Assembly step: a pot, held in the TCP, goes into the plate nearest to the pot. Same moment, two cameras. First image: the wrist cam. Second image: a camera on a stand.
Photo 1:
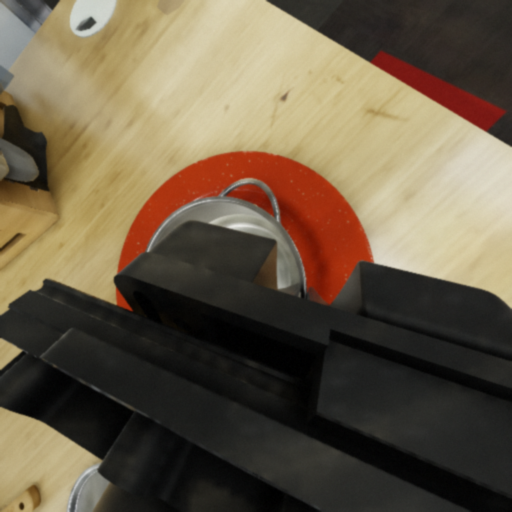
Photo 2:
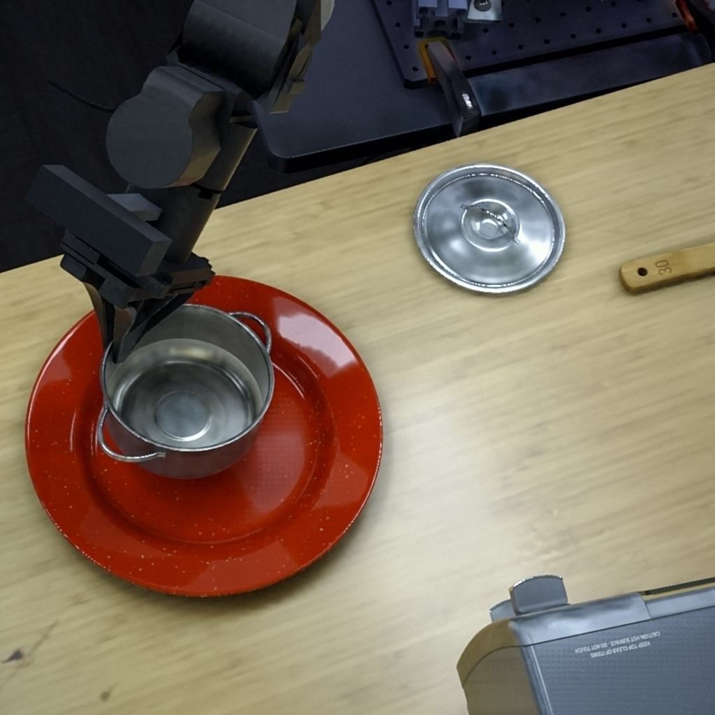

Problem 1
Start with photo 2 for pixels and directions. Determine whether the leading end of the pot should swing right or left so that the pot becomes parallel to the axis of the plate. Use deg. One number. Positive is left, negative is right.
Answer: -4
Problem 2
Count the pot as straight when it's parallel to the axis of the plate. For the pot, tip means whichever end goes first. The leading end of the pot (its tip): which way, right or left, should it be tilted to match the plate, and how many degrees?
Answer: Right, 4°
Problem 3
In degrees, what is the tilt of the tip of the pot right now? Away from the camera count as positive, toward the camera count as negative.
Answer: -5°
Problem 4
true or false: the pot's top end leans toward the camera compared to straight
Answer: false
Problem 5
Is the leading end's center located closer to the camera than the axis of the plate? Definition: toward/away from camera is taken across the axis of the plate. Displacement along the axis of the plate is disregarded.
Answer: No
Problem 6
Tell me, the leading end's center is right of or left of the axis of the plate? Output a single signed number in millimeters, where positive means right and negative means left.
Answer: -16.2
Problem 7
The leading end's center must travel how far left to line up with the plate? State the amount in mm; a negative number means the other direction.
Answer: -16.2
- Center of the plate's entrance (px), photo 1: [226, 280]
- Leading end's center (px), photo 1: [241, 279]
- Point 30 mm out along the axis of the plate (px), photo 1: [211, 281]
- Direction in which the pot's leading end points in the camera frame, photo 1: [0.29, 0.01, 0.96]
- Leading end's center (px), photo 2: [182, 415]
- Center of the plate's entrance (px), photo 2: [205, 426]
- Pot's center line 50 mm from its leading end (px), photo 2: [187, 379]
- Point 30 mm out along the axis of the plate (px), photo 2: [205, 407]
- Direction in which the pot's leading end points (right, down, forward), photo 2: [-0.15, 0.54, 0.83]
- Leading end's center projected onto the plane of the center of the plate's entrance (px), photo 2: [182, 418]
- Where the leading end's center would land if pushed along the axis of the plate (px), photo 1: [243, 279]
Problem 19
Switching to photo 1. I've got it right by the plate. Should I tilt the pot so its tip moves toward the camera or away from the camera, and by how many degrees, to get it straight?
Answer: Tip away from the camera, 2°
